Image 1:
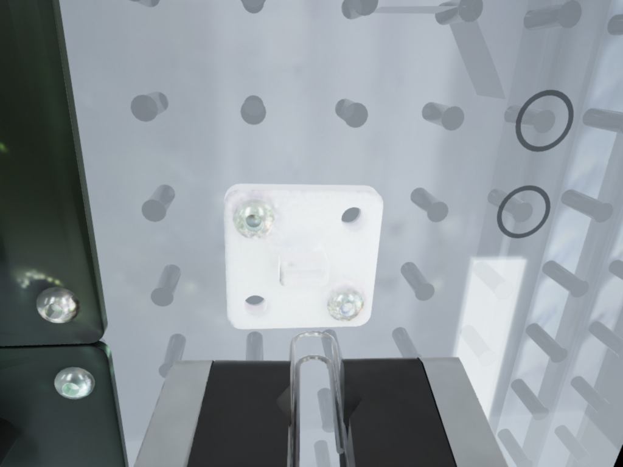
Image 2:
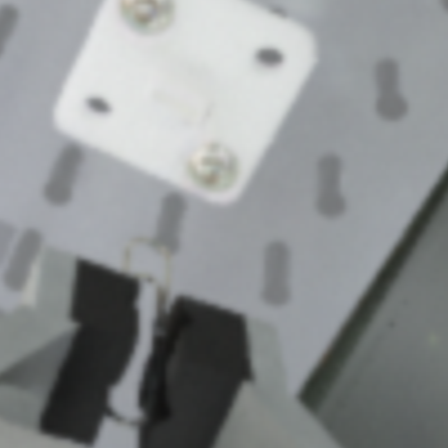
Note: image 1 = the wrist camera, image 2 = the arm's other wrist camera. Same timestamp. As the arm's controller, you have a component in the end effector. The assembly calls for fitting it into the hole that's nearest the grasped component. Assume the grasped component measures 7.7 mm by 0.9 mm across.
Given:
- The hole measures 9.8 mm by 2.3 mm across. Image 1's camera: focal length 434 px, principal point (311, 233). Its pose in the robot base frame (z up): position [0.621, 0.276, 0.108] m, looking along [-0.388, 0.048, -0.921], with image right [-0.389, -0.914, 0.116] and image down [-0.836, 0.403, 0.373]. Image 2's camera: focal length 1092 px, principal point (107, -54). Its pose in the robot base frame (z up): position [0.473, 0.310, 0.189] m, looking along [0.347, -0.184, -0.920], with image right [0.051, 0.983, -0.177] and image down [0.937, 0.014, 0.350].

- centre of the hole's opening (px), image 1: (304, 274)
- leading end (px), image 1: (312, 331)
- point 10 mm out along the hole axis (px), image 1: (309, 294)
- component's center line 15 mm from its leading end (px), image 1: (314, 383)
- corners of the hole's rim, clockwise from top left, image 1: (285, 270), (324, 269), (323, 277), (285, 278)
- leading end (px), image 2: (150, 239)
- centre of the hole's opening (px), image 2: (177, 104)
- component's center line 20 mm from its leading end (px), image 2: (138, 338)
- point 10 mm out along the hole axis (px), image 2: (170, 132)
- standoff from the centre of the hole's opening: 33 mm
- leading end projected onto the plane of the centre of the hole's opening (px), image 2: (175, 133)
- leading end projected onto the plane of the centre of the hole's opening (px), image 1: (296, 253)
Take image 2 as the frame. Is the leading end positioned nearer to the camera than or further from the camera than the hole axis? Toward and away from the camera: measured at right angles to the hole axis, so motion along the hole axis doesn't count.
further
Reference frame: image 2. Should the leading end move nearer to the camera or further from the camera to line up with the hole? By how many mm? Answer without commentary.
6 mm nearer
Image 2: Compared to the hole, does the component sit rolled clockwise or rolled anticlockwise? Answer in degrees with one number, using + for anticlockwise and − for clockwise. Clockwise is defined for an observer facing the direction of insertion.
2
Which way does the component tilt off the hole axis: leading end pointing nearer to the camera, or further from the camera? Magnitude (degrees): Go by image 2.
7 degrees nearer
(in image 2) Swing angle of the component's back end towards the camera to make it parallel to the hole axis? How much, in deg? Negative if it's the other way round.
7
